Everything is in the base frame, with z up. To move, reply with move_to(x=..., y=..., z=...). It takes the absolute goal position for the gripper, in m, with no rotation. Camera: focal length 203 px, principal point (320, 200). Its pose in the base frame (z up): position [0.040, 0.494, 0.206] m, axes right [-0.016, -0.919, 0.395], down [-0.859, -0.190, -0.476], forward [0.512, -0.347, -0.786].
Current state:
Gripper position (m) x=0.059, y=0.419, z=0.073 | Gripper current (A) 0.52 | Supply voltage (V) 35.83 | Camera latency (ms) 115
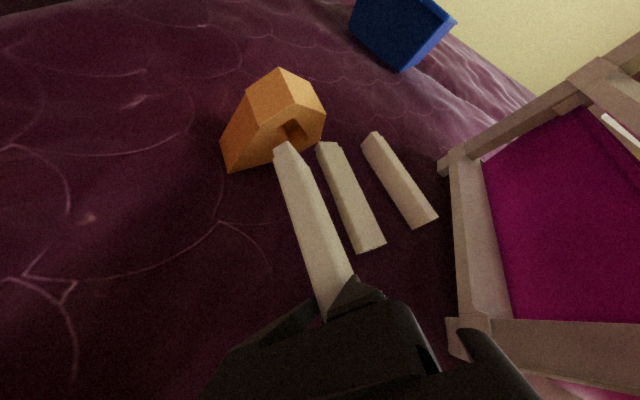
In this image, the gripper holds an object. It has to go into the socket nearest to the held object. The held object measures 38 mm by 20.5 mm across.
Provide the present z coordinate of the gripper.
0.073 m

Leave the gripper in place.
move_to(x=0.059, y=0.419, z=0.073)
